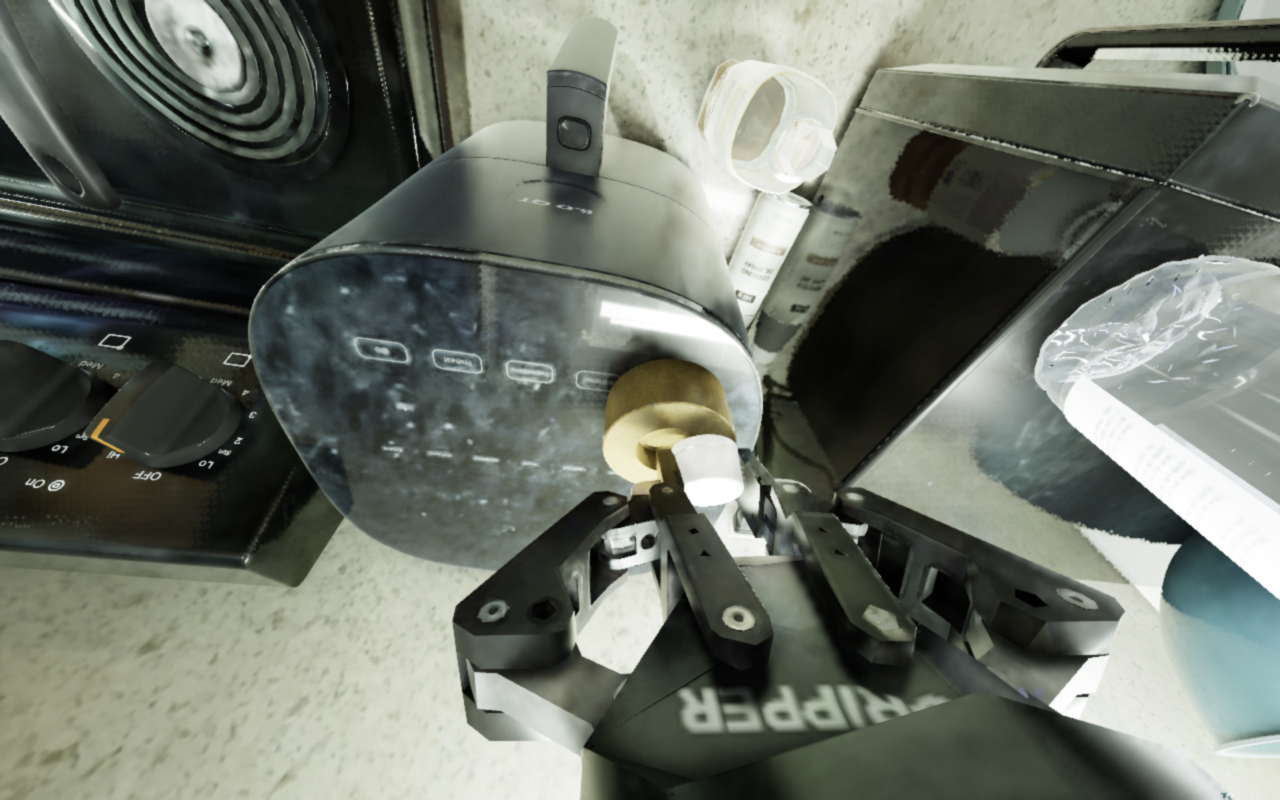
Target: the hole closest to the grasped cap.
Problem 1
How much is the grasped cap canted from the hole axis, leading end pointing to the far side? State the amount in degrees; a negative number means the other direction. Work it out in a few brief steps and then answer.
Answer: If it were straight, the grasped cap would be seen about 51° from end-on
It's seen about 61° from end-on
Its back end leans 61 - 51 = 10° to the far side, so its leading end points to the near side
=> -10
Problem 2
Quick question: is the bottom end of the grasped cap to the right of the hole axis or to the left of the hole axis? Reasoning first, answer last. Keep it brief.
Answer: Leading end at [703, 451], hole at [669, 451]
Gap along the axis ≈ 4.3 mm
Pushed straight in, it lands at [702, 444]
Its miss has a component of 33.3 px right
Scale that way ≈ 2.22 px/mm
Offset = 33.3 / 2.22 = 15.0 mm
=> Right
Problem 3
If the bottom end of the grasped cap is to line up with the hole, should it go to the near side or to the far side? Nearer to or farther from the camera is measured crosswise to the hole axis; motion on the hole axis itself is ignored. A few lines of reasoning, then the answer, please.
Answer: Leading end at [703, 451], hole at [669, 451]
Gap along the axis ≈ 4.3 mm
Pushed straight in, it lands at [702, 444]
Its miss has a component of 3.8 px to the near side
Scale that way ≈ 1.42 px/mm
Offset = 3.8 / 1.42 = 2.7 mm
=> Far side
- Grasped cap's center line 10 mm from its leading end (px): [706, 472]
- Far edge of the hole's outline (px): [672, 471]
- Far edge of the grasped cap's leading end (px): [704, 466]
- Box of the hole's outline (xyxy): [635, 428, 703, 471]
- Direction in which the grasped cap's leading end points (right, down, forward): [-0.02, -0.80, 0.60]
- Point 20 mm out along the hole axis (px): [672, 488]
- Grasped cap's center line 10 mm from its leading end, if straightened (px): [706, 470]
